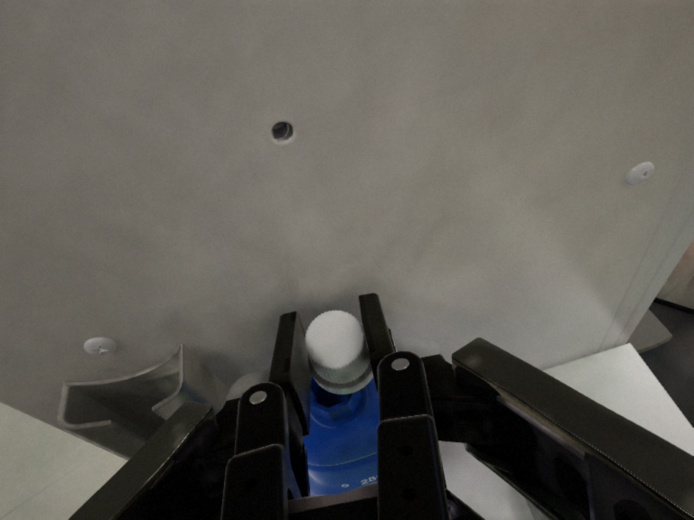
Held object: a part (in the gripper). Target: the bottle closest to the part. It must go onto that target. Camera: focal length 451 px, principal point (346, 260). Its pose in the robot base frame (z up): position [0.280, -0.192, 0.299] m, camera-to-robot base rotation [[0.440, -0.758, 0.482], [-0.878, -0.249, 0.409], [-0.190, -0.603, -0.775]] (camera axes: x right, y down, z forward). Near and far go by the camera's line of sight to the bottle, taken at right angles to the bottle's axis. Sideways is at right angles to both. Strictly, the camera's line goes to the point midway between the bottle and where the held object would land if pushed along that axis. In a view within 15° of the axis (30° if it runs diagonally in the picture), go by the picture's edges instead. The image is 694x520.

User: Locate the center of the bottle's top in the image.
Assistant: (330, 385)
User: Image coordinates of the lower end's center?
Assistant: (343, 359)
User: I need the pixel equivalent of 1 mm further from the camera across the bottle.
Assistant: 2.5
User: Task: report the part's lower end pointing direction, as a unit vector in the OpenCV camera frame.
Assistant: [0.13, 0.48, 0.87]
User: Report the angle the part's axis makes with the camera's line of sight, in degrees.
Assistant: 19 deg
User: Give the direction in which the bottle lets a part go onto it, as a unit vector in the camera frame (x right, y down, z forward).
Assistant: [0.19, 0.60, 0.78]
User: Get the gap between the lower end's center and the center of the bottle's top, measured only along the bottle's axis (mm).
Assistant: 11.2 mm
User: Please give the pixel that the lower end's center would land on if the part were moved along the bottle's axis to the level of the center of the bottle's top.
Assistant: (349, 372)
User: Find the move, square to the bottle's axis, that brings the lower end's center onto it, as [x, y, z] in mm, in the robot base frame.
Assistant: [-7.4, 4.2, 0.0]
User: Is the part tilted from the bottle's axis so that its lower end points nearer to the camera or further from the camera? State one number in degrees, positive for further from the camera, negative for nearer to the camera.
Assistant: 9
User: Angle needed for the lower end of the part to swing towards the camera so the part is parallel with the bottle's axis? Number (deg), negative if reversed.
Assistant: 9
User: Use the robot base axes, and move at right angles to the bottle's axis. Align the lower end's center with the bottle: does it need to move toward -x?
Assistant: Yes
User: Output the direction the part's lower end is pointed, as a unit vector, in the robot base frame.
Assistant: [0.11, 0.12, -0.99]
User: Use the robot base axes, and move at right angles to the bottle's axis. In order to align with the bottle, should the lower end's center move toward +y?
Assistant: Yes
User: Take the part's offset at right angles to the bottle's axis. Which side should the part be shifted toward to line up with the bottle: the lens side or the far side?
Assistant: the lens side
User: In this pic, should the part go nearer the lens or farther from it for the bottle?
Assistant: Nearer
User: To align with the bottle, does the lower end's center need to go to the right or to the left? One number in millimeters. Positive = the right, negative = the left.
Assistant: -8.5
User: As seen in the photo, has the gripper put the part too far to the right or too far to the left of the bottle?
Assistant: It has put it too far to the right.
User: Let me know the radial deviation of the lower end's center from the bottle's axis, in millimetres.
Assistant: 8.6 mm
